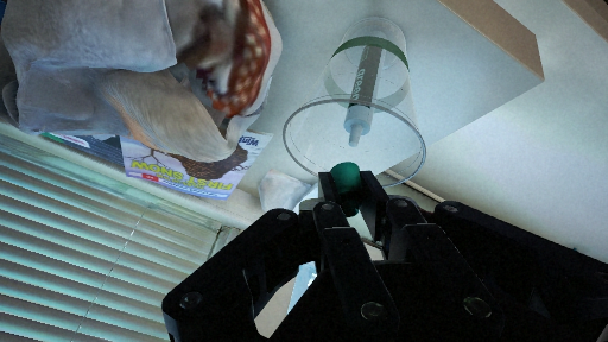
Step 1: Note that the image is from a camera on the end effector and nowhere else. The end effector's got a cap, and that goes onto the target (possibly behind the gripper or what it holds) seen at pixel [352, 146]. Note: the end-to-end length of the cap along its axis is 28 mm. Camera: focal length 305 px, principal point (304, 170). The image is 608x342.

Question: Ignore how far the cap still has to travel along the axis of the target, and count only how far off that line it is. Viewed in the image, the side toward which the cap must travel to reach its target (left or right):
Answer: Right
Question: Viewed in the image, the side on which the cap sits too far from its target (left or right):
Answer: Left
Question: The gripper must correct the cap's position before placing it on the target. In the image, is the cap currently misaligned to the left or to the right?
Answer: To the left
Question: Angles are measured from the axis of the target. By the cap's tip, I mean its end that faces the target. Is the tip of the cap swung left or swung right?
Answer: It's swung left.
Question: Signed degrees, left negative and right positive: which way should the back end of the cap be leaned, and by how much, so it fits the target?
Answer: -15°
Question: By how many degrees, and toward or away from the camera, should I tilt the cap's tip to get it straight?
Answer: 8 degrees, toward the camera.
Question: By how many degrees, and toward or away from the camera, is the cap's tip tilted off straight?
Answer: 8 degrees, away from the camera.
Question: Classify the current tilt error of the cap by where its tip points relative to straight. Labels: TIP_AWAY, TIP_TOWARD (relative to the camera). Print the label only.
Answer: TIP_AWAY
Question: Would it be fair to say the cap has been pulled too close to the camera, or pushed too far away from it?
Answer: pulled
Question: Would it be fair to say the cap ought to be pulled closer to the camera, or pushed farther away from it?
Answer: pushed
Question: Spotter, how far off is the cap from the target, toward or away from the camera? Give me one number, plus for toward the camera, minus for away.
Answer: +8.6 mm
